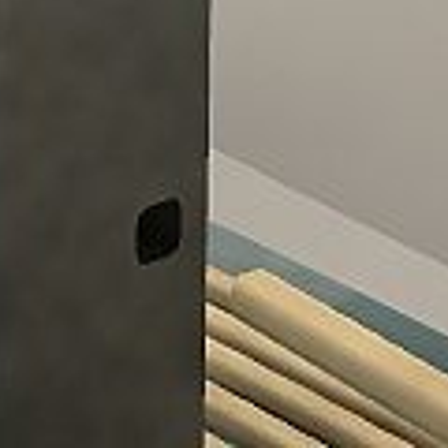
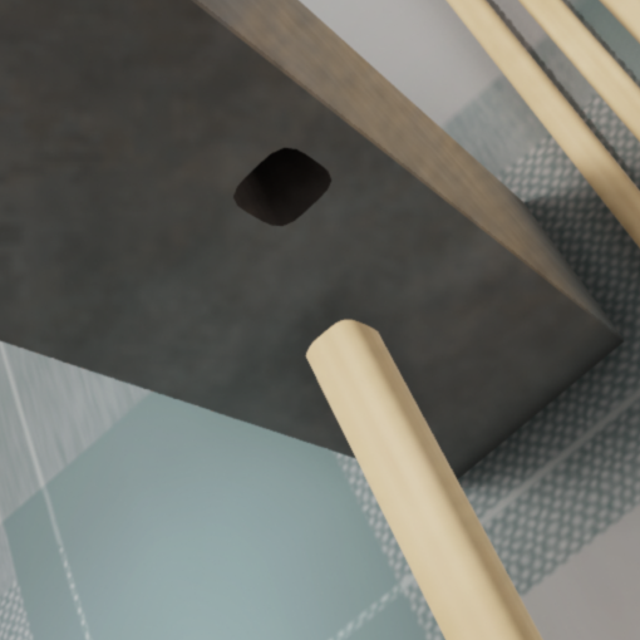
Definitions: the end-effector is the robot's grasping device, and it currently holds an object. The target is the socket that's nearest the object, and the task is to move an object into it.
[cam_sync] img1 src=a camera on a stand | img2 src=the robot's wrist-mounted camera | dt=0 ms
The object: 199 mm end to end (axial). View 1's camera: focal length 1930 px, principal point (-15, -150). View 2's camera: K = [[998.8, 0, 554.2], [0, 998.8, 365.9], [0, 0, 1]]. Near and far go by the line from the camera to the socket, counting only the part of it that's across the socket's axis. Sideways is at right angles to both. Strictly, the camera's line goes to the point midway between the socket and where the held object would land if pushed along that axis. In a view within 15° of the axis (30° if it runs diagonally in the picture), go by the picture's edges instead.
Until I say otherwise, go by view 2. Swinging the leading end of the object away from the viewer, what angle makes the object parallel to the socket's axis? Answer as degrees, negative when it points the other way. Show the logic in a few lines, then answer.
If it were straight, the object would be seen about 53° from end-on
It's seen about 57° from end-on
Its rear end leans 57 - 53 = 4° away from the viewer, so its leading end points toward the viewer
Answer: 4
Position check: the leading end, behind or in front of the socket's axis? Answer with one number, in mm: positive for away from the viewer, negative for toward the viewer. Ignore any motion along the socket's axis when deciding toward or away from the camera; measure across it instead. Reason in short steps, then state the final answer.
View 2: leading end at (340, 340), socket at (283, 188)
View 1: leading end at (245, 291), socket at (158, 231)
Let g be the gap along the axis, d the offset away from view 2's camera, and s the offset to the right in view 2
s ≈ -2.0 mm
In view 2 it looks 13.4 mm out along the axis: 0.7 g + 0.71 d + 0.01 s = 13.4
In view 1 it looks 2.0 mm across the axis (down is positive): 0.98 d - 0.19 s = 2.0
Solving: g = 17.5 mm, d = 1.7 mm
Answer: 1.7
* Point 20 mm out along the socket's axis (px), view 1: (274, 286)
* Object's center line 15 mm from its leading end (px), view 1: (337, 345)
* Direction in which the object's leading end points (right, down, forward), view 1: [-0.59, -0.24, 0.77]
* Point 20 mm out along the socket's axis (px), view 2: (367, 339)
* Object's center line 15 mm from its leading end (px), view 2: (413, 481)
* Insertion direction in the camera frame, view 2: [-0.49, -0.72, 0.49]
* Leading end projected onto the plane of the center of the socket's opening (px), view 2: (270, 209)
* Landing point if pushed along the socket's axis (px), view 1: (144, 242)
